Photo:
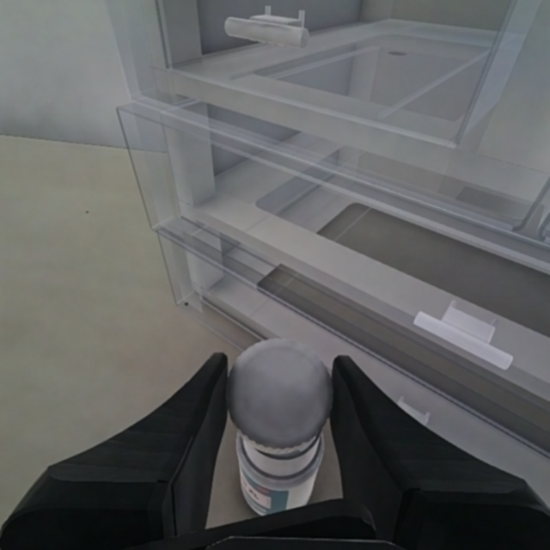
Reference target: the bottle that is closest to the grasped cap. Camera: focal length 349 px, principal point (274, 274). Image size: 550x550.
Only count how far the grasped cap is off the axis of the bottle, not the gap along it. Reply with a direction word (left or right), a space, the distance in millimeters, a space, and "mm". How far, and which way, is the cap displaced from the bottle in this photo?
left 2 mm

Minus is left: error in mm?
-2 mm

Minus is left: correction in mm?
2 mm

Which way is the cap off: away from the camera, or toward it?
away

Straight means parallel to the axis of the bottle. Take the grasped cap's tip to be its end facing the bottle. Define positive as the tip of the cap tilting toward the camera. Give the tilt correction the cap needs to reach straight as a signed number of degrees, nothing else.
15

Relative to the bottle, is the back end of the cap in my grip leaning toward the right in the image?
Yes
